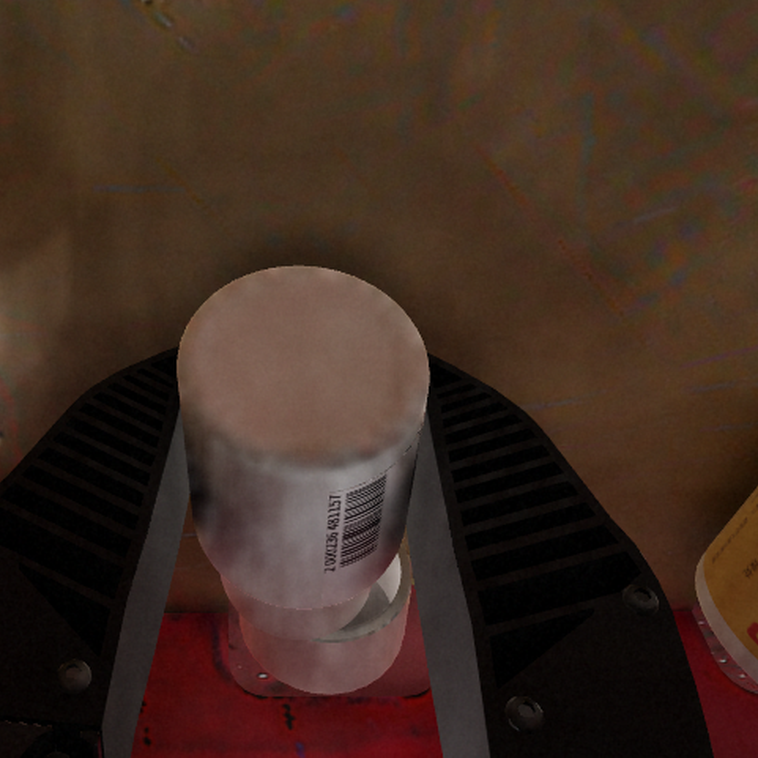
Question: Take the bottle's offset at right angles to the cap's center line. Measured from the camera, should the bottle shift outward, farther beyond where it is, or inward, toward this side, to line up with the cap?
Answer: Outward
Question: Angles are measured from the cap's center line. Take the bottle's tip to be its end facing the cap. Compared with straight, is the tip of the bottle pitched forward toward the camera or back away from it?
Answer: The tip is pitched back away from the camera.
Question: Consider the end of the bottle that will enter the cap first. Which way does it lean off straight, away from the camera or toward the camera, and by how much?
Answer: Away from the camera, 11.6°
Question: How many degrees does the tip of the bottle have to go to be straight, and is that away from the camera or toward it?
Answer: 11.6°, toward the camera
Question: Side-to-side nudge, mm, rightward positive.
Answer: 4.7 mm
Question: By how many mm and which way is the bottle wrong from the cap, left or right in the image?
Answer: 4.7 mm left
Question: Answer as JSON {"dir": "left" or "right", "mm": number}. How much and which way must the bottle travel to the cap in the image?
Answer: {"dir": "right", "mm": 4.7}
